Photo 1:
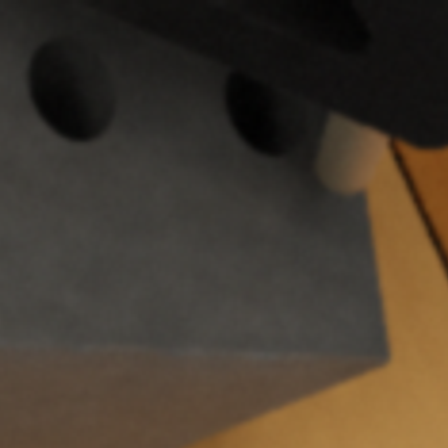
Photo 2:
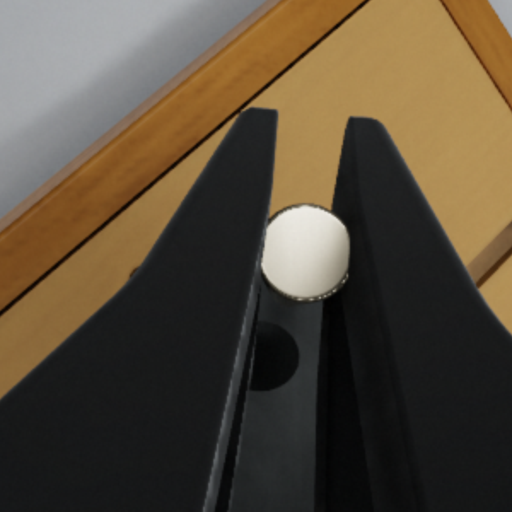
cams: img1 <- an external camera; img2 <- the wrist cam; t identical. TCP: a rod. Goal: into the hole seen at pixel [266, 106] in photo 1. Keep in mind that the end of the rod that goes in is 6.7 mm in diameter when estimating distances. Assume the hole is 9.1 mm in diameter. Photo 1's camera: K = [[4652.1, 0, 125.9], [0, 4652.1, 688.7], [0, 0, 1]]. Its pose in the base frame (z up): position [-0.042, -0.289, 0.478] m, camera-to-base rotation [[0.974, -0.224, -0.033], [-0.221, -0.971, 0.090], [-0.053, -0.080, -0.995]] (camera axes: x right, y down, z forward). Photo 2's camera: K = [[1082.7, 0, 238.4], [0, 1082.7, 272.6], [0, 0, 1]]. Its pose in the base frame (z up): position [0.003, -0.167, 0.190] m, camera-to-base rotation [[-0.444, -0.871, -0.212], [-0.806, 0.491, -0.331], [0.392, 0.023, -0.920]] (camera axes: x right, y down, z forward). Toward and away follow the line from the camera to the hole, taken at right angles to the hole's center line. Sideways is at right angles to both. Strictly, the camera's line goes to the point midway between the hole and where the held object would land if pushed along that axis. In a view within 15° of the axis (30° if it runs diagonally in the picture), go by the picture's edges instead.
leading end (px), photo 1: [343, 170]
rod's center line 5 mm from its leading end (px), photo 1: [354, 139]
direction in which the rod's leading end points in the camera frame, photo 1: [-0.16, 0.43, 0.89]
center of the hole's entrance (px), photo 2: [259, 355]
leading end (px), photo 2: [289, 284]
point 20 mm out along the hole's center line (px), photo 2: [263, 255]
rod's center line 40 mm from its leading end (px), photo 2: [305, 252]
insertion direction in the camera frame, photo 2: [0.00, 0.55, 0.83]
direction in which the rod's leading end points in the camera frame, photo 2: [0.02, 0.07, 1.00]
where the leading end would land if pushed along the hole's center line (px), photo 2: [288, 301]
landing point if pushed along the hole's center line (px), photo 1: [317, 182]
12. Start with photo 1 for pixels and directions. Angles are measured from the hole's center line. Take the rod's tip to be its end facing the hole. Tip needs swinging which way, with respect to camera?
Toward the camera.
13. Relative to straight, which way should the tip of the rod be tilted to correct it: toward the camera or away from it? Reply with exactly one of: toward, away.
toward
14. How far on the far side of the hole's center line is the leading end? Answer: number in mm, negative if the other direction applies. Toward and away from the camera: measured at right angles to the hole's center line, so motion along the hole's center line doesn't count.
1.7
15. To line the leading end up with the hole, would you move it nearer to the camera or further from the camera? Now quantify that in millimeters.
nearer, 1.7 mm
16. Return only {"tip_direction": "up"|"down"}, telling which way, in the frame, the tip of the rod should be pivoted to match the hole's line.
{"tip_direction": "up"}
